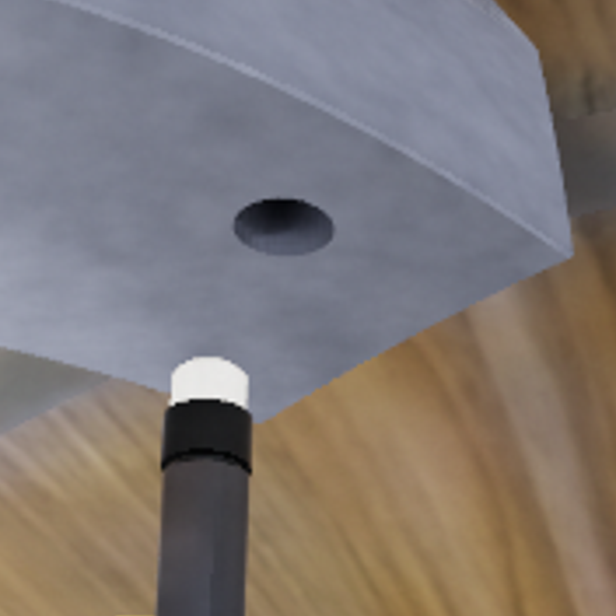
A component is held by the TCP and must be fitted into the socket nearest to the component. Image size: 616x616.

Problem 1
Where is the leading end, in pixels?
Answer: (209, 371)
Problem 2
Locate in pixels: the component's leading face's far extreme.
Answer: (210, 389)
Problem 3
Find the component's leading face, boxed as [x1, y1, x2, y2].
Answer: [172, 353, 247, 389]
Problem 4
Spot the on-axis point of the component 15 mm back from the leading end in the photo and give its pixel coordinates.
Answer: (203, 521)
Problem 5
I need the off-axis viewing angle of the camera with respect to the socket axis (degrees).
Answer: 48.7°
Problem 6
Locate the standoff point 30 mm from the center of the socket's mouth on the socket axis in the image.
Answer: (278, 491)
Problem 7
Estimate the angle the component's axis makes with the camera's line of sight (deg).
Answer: 57.9°
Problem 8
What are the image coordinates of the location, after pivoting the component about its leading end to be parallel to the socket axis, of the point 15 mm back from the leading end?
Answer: (202, 520)
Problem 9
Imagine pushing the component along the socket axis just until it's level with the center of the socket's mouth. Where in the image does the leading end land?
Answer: (216, 223)
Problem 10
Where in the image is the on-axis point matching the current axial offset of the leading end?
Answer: (281, 377)
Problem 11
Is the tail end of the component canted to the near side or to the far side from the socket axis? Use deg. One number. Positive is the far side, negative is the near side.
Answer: +0.9
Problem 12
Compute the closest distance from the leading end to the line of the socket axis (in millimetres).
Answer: 6.0 mm
